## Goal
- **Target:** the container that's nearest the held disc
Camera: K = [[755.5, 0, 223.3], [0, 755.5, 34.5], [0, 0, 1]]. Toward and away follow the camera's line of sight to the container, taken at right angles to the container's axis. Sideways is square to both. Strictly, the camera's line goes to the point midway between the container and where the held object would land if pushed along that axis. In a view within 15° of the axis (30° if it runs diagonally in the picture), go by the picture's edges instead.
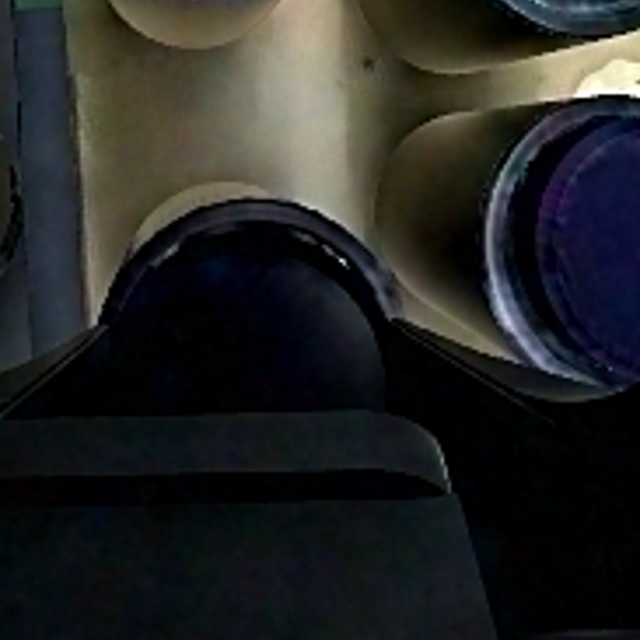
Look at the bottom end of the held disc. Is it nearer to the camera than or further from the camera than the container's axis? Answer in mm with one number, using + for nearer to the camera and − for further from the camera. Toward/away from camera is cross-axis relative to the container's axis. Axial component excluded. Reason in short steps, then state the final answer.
Leading end at (249, 359), container at (254, 365)
Gap along the axis ≈ 4.7 mm
Pushed straight in, it lands at (247, 353)
Its miss has a component of 13.3 px nearer to the camera
Scale that way ≈ 4.7 px/mm
Offset = 13.3 / 4.7 = 2.8 mm
=> 2.8

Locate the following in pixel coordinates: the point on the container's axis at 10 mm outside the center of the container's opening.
(260, 378)

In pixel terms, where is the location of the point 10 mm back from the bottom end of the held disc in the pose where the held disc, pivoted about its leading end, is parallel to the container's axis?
(254, 373)
